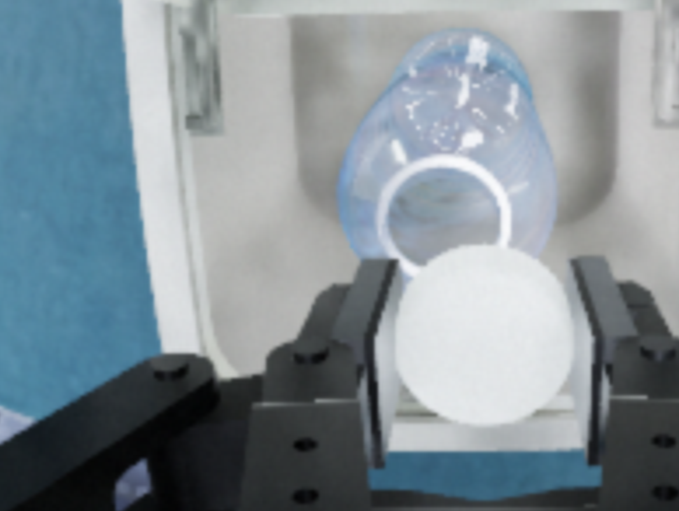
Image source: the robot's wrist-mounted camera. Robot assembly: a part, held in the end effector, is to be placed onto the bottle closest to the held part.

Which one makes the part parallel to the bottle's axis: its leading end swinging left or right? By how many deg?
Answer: 0.1° left
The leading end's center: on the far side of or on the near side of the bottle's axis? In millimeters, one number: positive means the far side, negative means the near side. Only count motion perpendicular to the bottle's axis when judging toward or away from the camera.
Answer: 6
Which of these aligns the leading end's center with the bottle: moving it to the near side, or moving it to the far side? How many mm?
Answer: 6 mm to the near side
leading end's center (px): (484,324)
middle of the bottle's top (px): (443,222)
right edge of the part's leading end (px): (570,327)
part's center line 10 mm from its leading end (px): (484,350)
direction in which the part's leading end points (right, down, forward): [-0.01, -0.26, 0.96]
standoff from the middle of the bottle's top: 39 mm
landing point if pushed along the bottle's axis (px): (483,248)
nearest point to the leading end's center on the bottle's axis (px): (435,293)
